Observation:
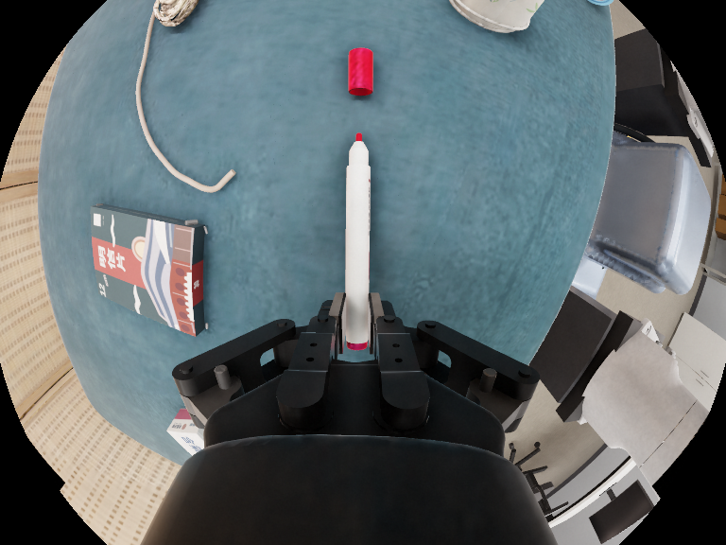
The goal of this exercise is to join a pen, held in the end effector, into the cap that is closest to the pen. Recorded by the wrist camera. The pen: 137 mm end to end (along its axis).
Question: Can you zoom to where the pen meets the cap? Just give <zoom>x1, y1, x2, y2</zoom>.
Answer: <zoom>280, 50, 410, 180</zoom>
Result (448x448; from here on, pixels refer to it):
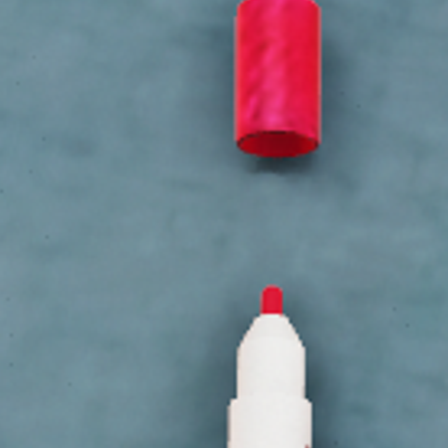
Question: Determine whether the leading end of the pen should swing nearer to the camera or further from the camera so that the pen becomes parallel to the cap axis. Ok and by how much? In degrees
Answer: 16 deg nearer
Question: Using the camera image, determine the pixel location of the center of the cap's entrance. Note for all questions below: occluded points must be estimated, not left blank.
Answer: (277, 145)
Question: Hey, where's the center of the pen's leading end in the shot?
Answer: (272, 287)
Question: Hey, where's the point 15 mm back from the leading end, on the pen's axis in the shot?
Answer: (271, 359)
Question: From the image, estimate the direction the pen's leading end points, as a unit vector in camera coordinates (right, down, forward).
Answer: [0.01, -1.00, -0.07]
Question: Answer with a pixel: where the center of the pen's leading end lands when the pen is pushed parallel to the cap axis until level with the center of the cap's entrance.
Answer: (272, 148)
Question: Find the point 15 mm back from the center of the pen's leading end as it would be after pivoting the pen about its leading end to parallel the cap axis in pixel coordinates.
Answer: (272, 364)
